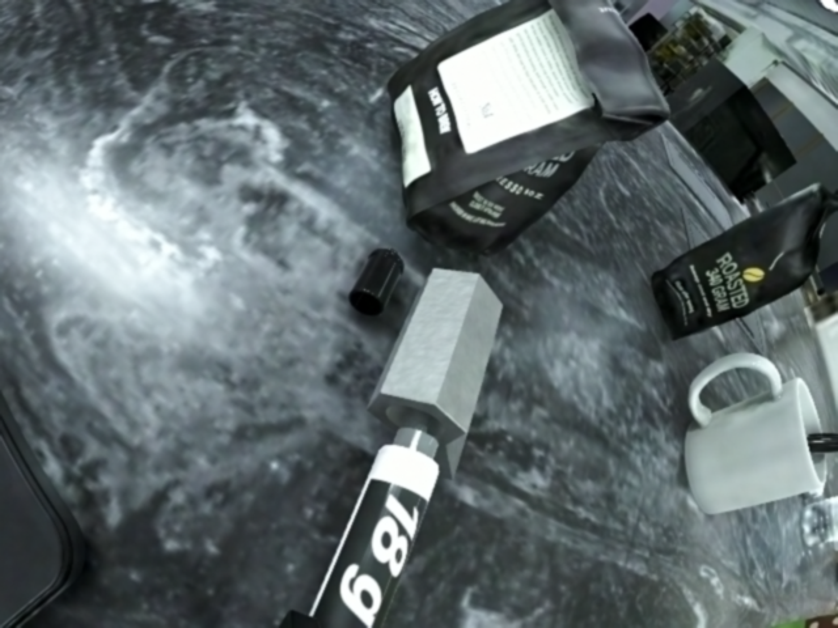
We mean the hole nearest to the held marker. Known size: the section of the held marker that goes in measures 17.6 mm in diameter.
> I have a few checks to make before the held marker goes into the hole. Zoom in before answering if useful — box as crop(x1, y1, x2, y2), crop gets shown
crop(210, 328, 510, 628)
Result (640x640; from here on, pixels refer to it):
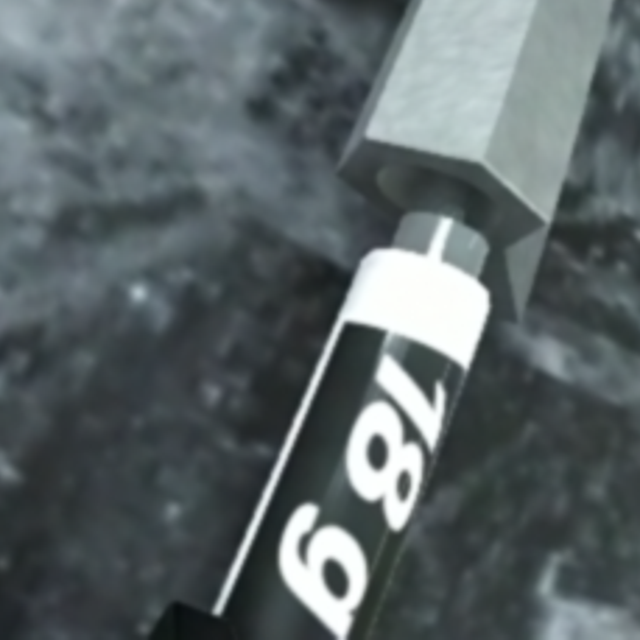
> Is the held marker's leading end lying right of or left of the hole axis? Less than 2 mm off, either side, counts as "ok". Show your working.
Leading end at (455, 206), hole at (438, 199)
Gap along the axis ≈ 1.9 mm
Pushed straight in, it lands at (459, 194)
Its miss has a component of 18.2 px right
Scale that way ≈ 7.22 px/mm
Offset = 18.2 / 7.22 = 2.5 mm
Answer: right
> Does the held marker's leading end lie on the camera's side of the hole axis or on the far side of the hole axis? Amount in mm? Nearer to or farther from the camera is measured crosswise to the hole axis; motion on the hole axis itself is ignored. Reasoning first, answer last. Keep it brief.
Leading end at (455, 206), hole at (438, 199)
Gap along the axis ≈ 1.9 mm
Pushed straight in, it lands at (459, 194)
Its miss has a component of 12.1 px towards the camera
Scale that way ≈ 2.86 px/mm
Offset = 12.1 / 2.86 = 4.2 mm
Answer: 4.2 mm to the camera's side
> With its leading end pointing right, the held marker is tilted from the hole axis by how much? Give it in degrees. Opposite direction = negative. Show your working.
Leading end at (455, 206)
50 mm back along its center line: (319, 557)
If it were straight, that would be at (322, 558)
The difference has a component of 4.0 px left
At about 8.54 px/mm, that's 4.0 / 8.54 = 0.5 mm
Its rear end leans asin(0.5 / 50) = 1° that way, so its leading end points right
Answer: +1
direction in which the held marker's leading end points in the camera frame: [0.32, -0.73, 0.60]
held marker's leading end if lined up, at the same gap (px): (433, 211)
